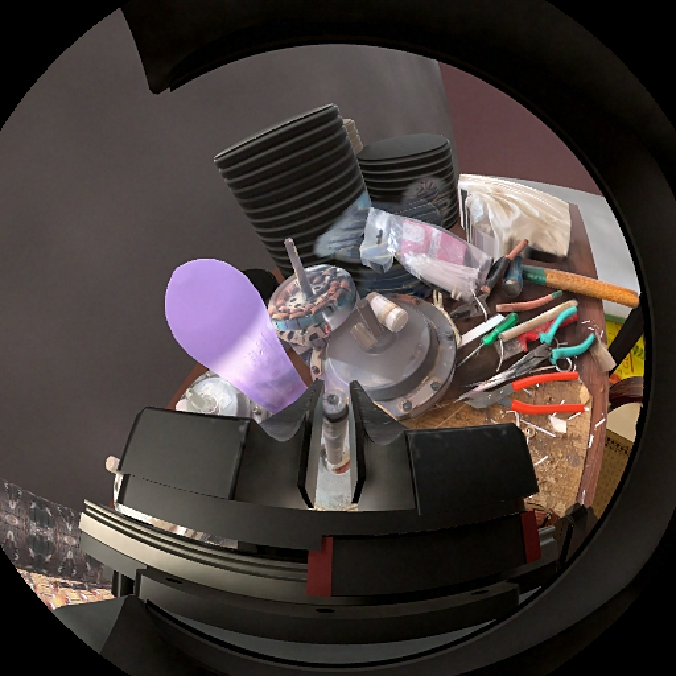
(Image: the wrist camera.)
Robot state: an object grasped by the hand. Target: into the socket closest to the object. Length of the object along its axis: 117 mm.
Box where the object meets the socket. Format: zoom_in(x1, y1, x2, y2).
zoom_in(260, 380, 400, 520)
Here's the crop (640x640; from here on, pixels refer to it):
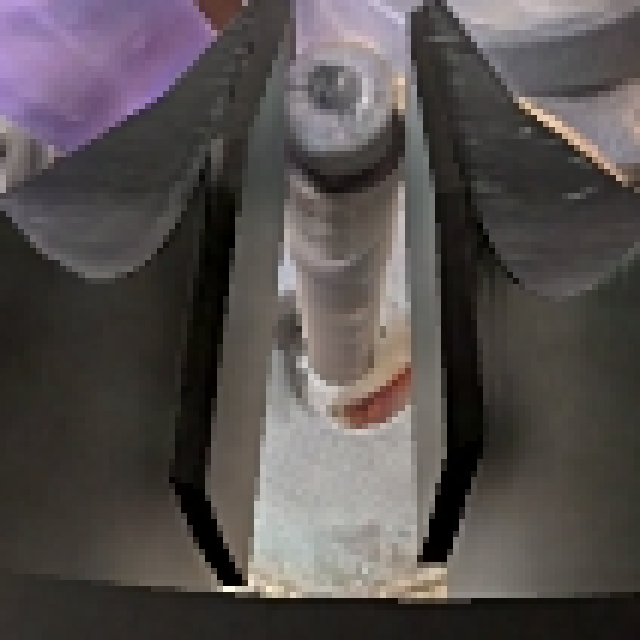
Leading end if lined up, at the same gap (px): (341, 350)
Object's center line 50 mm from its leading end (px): (340, 275)

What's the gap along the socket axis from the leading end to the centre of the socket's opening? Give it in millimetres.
Hard to tell at this size: roughly 2 to 29 mm. A closer look would settle it.
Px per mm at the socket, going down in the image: 4.8
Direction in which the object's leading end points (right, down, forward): [-0.01, 0.63, 0.78]
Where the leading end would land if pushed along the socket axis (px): (359, 362)
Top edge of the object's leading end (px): (341, 316)
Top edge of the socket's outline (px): (359, 296)
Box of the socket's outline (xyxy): [294, 296, 426, 428]

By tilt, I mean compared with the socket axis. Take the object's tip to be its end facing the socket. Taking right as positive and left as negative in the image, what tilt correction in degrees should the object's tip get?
19°

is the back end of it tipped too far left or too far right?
right

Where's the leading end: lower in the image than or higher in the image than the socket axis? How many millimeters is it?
Lower, 0.1 mm
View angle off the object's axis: 14°
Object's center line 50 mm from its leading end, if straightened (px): (233, 280)
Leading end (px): (341, 351)
